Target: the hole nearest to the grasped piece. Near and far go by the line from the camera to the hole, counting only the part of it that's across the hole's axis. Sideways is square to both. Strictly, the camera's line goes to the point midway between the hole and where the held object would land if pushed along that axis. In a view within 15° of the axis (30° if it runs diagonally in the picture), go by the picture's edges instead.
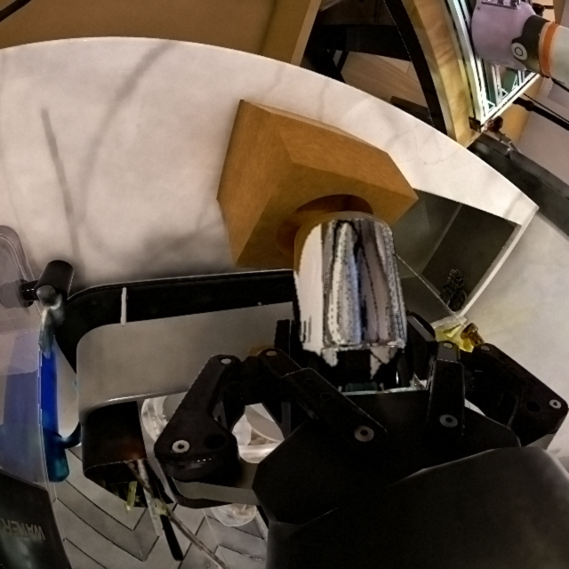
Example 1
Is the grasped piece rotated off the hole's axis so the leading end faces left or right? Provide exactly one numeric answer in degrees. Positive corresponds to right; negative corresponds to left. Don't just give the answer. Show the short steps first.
Leading end at x=342, y=231
50 mm back along its center line: x=348, y=314
If it were straight, that would be at x=373, y=306
The difference has a component of 26.2 px left
At about 1.85 px/mm, that's 26.2 / 1.85 = 14.2 mm
Its back end leans asin(14.2 / 50) = 16° that way, so its leading end points right
So: +16
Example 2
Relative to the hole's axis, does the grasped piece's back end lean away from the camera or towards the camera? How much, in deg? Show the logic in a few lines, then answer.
If it were straight, the grasped piece would be seen about 58° from end-on
It's seen about 65° from end-on
Its back end leans 65 - 58 = 7° away from the camera, so its leading end points towards the camera
So: 7° away
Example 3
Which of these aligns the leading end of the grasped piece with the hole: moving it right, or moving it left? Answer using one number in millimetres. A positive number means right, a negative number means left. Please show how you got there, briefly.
Leading end at x=342, y=231, hole at x=325, y=230
Gap along the axis ≈ 8.4 mm
Pushed straight in, it lands at x=338, y=220
Its miss has a component of 15.3 px right
Scale that way ≈ 1.6 px/mm
Offset = 15.3 / 1.6 = 9.6 mm
So: -9.6
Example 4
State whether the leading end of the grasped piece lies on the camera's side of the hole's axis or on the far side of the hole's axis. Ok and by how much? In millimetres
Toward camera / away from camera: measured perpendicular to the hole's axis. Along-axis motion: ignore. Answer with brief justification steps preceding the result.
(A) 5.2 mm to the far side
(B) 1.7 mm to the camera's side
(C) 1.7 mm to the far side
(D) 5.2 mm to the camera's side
Leading end at x=342, y=231, hole at x=325, y=230
Gap along the axis ≈ 8.4 mm
Pushed straight in, it lands at x=338, y=220
Its miss has a component of 4.7 px towards the camera
Scale that way ≈ 0.9 px/mm
Offset = 4.7 / 0.9 = 5.2 mm
So: D
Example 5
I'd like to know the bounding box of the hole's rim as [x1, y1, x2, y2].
[275, 194, 373, 259]
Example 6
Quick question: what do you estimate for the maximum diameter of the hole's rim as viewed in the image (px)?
102
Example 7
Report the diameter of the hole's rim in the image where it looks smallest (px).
58
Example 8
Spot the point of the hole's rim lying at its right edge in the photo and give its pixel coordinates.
x=372, y=211
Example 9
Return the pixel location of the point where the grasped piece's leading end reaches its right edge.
x=387, y=226
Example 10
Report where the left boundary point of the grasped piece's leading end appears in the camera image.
x=299, y=236
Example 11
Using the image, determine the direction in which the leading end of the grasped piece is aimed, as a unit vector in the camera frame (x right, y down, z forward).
[-0.01, -0.97, 0.26]
